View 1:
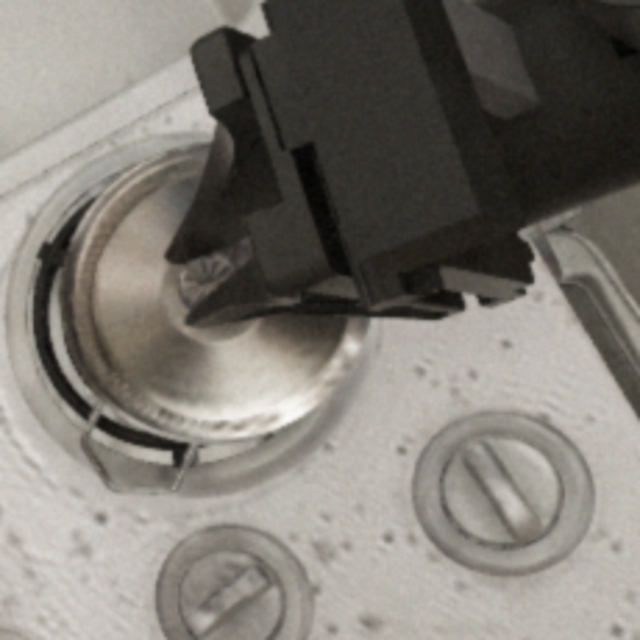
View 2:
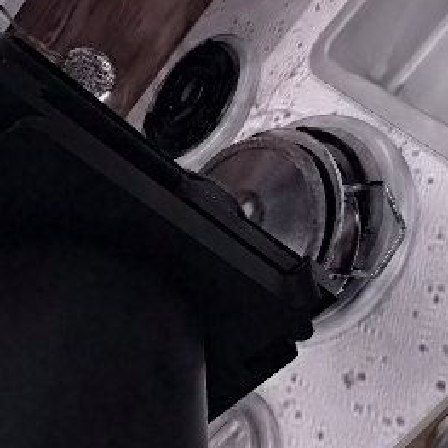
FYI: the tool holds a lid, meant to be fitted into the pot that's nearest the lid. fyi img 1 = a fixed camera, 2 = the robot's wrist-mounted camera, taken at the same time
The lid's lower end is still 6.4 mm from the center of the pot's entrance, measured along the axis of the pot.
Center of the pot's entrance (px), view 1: (208, 290)
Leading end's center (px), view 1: (217, 294)
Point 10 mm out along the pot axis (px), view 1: (202, 285)
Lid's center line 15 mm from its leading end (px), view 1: (209, 284)
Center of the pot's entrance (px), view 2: (248, 222)
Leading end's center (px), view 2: (236, 227)
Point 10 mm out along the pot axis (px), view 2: (234, 215)
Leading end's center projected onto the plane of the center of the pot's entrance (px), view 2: (245, 231)
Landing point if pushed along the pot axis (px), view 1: (221, 297)

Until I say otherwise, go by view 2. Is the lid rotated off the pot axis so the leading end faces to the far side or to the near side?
Far side

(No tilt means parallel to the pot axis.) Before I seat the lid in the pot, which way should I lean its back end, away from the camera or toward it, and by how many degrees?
Away from the camera, by 3 degrees.

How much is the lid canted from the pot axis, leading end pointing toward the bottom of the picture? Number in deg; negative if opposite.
0

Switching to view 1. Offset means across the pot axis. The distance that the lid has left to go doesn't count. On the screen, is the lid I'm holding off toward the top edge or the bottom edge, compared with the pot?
bottom

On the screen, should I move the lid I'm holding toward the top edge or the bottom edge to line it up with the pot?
top

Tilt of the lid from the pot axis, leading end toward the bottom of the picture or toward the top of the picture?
Down
